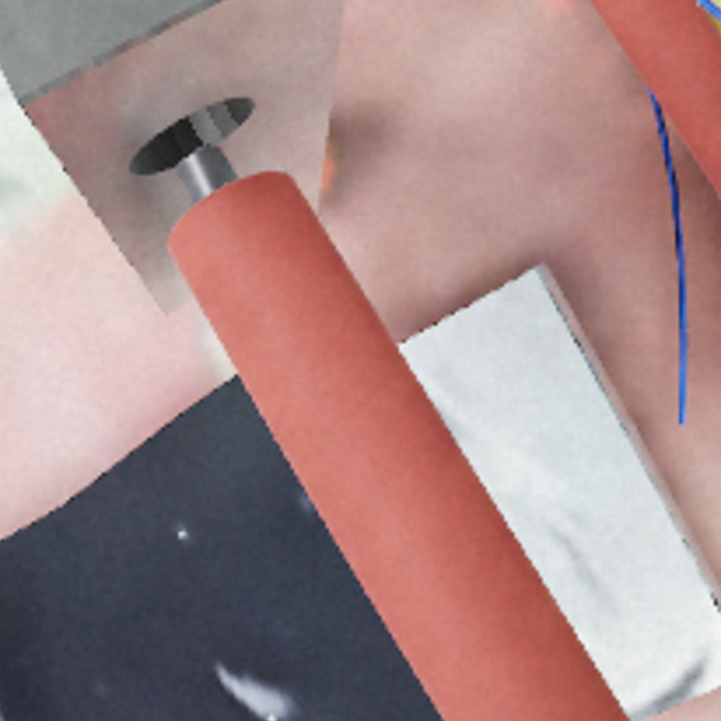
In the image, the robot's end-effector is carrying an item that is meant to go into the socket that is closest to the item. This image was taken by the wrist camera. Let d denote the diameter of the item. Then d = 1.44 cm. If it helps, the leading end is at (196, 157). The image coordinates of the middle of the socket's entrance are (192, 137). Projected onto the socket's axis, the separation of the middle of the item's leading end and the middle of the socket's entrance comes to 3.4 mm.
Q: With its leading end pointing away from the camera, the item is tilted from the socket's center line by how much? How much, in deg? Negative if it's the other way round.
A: +7
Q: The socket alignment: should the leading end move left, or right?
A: right
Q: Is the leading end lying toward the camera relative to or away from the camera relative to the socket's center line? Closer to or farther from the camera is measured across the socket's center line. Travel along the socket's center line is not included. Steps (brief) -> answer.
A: Leading end at (196, 157), socket at (192, 137)
Gap along the axis ≈ 3.4 mm
Pushed straight in, it lands at (181, 129)
Its miss has a component of 12.0 px toward the camera
Scale that way ≈ 2.74 px/mm
Offset = 12.0 / 2.74 = 4.4 mm
Final answer: toward
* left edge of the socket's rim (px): (130, 172)
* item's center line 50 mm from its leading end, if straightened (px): (445, 587)
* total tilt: 7°
